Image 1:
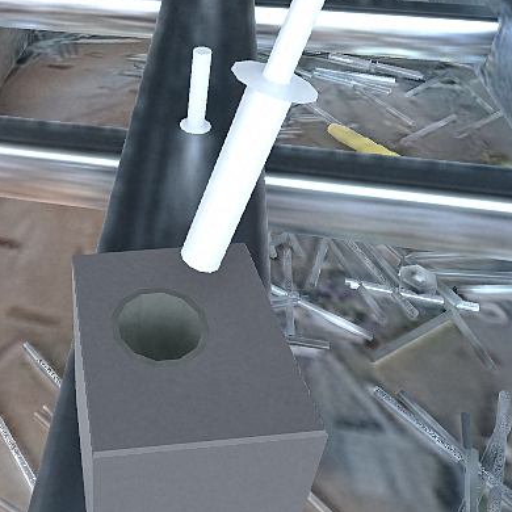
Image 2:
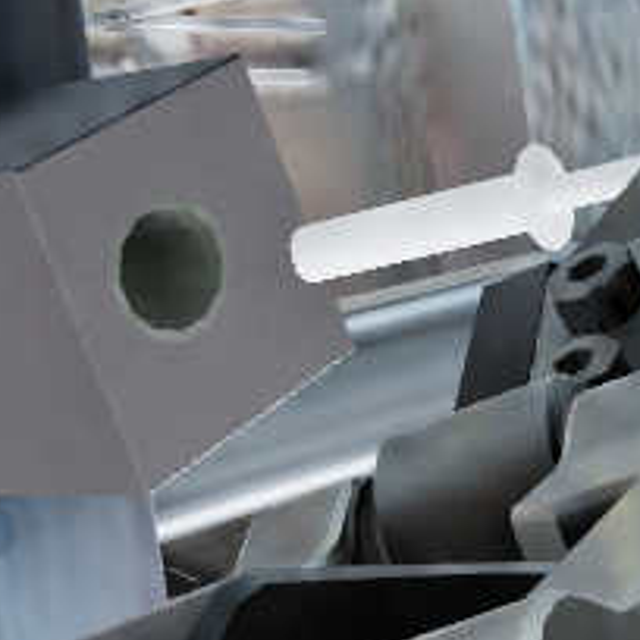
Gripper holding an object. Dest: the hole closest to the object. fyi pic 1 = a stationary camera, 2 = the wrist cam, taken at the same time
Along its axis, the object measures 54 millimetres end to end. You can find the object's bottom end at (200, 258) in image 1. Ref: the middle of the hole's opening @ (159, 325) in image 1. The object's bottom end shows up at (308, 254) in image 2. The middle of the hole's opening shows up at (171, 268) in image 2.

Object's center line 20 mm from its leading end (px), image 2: (502, 206)
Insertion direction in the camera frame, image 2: [-0.79, 0.13, 0.59]
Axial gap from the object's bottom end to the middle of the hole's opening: 13.2 mm
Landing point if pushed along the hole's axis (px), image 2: (210, 262)
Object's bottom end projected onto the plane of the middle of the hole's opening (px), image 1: (191, 331)
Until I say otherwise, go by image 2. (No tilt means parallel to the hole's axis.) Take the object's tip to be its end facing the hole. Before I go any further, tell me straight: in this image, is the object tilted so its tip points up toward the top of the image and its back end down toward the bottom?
No
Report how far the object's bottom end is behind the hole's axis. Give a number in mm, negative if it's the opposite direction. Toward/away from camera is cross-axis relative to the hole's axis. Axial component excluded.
4.2
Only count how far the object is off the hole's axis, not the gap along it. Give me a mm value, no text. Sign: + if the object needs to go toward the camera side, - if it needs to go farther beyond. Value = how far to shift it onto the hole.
4.2
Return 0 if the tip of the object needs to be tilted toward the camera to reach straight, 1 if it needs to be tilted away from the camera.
1
